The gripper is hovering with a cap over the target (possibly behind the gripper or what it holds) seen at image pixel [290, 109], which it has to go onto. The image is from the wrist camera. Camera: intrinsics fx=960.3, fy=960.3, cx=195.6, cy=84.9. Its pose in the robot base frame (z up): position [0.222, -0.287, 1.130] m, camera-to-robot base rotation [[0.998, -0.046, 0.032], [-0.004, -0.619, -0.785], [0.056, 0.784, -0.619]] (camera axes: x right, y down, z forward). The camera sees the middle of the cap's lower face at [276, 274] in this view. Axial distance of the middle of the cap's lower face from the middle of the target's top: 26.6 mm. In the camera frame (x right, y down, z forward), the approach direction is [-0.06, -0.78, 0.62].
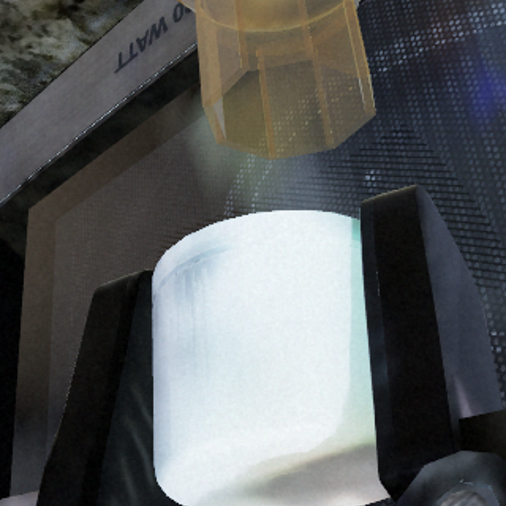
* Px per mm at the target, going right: 7.1
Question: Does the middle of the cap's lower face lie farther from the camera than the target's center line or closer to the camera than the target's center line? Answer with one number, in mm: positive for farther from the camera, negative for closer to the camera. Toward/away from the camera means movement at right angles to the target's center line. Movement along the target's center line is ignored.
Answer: -3
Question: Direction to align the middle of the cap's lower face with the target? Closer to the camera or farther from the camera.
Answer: Farther
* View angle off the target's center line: 54°
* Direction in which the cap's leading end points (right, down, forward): [-0.06, -0.78, 0.63]
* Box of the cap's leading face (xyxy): [153, 208, 399, 327]
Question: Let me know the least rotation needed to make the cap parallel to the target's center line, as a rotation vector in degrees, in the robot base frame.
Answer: [1, 0, 0]
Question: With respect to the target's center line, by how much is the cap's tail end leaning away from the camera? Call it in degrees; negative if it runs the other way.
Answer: -1
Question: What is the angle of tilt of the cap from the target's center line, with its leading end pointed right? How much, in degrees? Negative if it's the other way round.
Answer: 0
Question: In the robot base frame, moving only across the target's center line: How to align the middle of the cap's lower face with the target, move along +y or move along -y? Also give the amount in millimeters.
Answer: -y, 2 mm
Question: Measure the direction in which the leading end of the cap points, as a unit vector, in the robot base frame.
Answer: [0.00, -0.01, -1.00]
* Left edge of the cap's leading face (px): [153, 288]
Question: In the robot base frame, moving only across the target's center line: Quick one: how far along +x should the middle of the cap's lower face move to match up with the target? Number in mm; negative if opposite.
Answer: 5
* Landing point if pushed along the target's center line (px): [255, 101]
